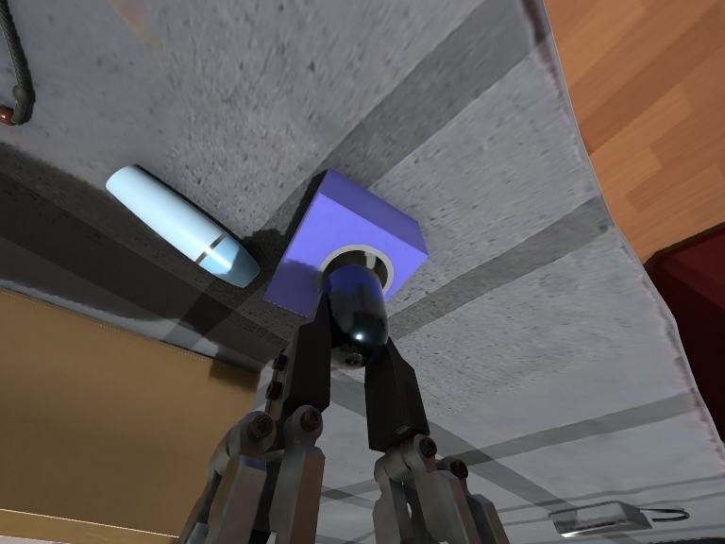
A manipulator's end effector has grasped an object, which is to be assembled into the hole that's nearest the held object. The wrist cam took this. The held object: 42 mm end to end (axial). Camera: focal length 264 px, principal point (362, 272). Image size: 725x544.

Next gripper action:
Swing the object's back end 5.7° left, pivoting on its leading end. Move the object 1.8 mm right and 1.8 mm closer to the camera. Then guide it straight in.
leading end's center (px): (349, 291)
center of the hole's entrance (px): (354, 280)
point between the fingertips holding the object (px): (347, 306)
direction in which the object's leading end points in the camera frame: [-0.08, -0.61, 0.79]
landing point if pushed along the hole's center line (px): (350, 282)
